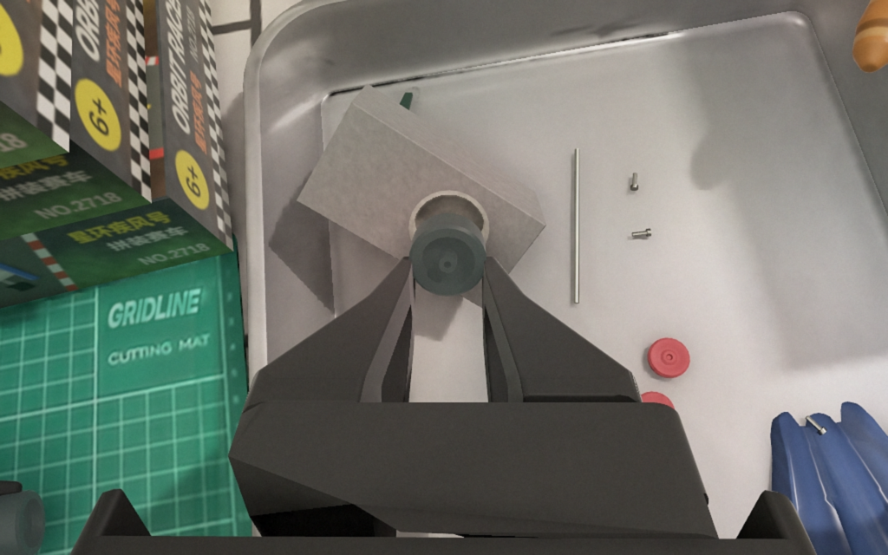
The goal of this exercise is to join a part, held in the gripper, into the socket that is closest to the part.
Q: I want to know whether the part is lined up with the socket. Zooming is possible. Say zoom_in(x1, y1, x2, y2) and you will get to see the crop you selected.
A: zoom_in(380, 160, 520, 300)
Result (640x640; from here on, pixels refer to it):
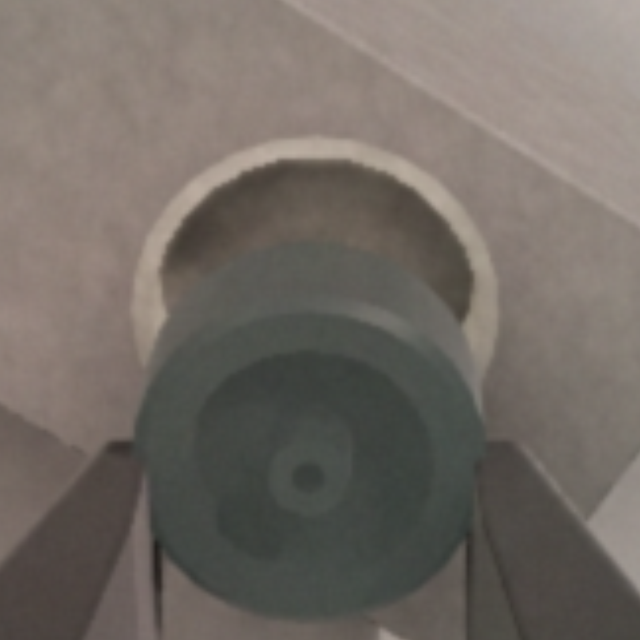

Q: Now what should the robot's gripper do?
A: It's lined up and straight, so slide it straight in.
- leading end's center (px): (311, 398)
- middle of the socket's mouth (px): (315, 314)
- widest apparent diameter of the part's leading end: 338 px
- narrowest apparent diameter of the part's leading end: 313 px
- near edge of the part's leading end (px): (318, 236)
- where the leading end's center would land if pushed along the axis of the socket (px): (315, 313)
